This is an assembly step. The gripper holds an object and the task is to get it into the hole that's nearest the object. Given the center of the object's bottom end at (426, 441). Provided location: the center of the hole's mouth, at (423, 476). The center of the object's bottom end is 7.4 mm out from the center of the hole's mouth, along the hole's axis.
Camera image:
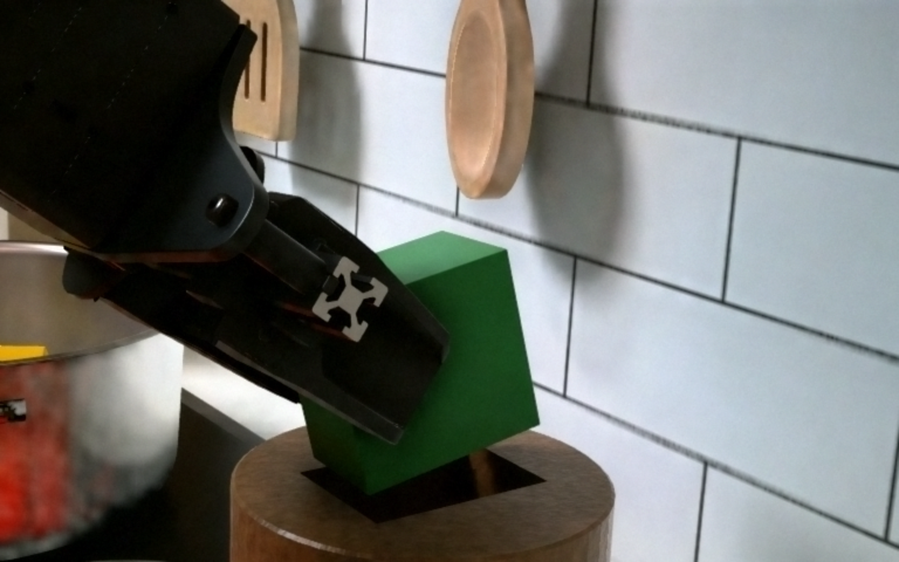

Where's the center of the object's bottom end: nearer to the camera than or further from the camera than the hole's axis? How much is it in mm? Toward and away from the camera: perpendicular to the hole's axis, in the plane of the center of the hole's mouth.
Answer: Further, 0.3 mm
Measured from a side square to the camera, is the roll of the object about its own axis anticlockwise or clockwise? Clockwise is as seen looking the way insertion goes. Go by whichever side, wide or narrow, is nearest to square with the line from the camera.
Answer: Anticlockwise
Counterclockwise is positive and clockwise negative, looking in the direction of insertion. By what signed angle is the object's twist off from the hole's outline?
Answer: -7°
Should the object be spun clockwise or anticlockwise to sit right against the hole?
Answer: anticlockwise
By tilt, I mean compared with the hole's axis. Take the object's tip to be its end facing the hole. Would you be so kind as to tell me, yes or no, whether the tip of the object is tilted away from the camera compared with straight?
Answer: Yes
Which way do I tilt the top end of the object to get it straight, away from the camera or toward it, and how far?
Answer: Away from the camera, 3 degrees
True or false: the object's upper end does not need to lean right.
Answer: false
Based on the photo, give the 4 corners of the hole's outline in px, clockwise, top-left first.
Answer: (299, 472), (463, 436), (548, 481), (376, 523)
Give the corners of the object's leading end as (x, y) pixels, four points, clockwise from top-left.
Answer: (313, 457), (475, 393), (541, 425), (369, 496)
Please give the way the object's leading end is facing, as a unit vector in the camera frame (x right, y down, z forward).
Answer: [0.19, 0.94, 0.29]
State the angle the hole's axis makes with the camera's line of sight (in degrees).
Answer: 68°
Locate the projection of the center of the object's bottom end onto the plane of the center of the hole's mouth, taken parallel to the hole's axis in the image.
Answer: (424, 476)
